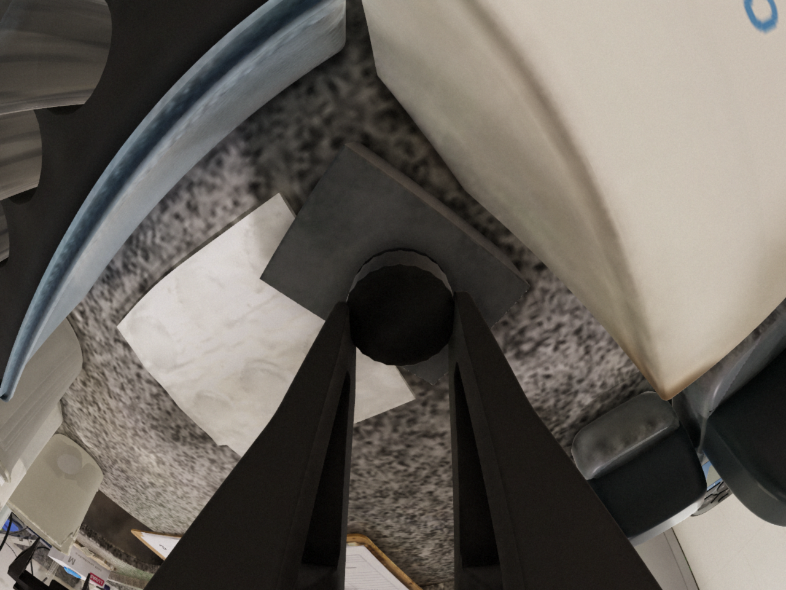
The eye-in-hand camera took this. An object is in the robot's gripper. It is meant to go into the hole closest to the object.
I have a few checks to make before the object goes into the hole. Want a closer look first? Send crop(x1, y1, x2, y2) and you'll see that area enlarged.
crop(320, 170, 510, 360)
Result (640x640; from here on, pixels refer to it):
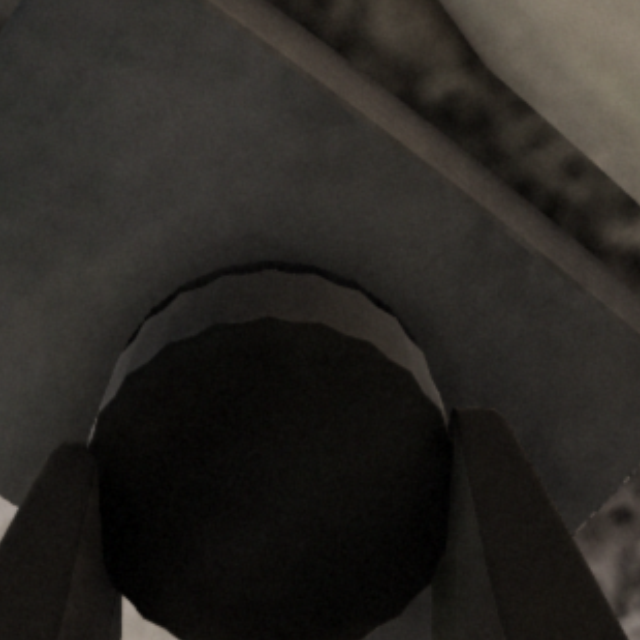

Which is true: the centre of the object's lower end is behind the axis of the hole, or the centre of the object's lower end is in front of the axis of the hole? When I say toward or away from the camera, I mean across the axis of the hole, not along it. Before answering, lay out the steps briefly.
Leading end at (272, 429), hole at (271, 413)
Gap along the axis ≈ 10.9 mm
Pushed straight in, it lands at (271, 370)
Its miss has a component of 43.6 px toward the viewer
Scale that way ≈ 10.72 px/mm
Offset = 43.6 / 10.72 = 4.1 mm
Final answer: In front

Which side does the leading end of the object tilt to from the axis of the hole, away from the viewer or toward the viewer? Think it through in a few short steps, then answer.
If it were straight, the object would be seen about 27° from end-on
It's seen about 23° from end-on
Its rear end leans 27 - 23 = 4° toward the viewer, so its leading end points away from the viewer
Final answer: Away
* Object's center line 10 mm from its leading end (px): (272, 487)
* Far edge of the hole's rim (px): (273, 550)
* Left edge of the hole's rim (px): (111, 416)
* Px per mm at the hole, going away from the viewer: 10.5
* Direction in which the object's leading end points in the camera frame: [0.02, -0.39, 0.92]
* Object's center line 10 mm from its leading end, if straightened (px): (273, 495)
